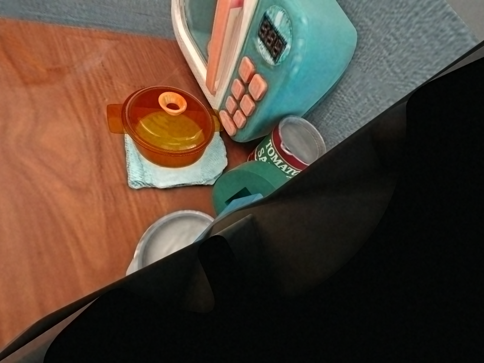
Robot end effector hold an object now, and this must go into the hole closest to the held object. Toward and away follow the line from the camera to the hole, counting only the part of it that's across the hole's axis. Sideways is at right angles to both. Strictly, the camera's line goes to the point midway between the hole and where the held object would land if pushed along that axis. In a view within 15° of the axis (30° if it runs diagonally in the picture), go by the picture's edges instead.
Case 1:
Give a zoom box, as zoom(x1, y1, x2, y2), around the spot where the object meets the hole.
zoom(210, 100, 360, 250)
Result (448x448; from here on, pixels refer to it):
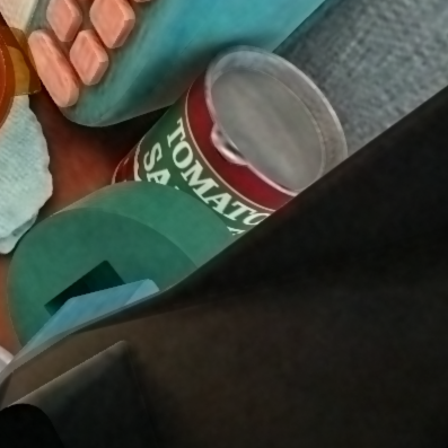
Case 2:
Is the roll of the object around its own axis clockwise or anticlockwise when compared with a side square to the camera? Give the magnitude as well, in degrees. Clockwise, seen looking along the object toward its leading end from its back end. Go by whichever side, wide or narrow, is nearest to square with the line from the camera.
Clockwise, 29 deg
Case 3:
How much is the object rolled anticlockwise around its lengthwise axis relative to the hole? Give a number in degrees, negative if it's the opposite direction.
-10
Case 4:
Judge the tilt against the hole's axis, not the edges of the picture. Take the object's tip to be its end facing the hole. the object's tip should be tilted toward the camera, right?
no
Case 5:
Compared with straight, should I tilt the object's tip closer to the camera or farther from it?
Farther from the camera.
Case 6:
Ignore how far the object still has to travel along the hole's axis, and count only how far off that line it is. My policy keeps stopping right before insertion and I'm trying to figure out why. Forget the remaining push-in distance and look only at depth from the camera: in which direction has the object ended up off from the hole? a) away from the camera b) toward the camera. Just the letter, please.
b
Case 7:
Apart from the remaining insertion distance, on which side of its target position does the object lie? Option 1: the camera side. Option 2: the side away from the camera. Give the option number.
1
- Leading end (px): (144, 336)
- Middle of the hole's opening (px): (105, 325)
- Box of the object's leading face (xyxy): [71, 274, 229, 385]
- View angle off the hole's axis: 40 deg
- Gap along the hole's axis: 19.9 mm
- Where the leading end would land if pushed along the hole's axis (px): (171, 298)
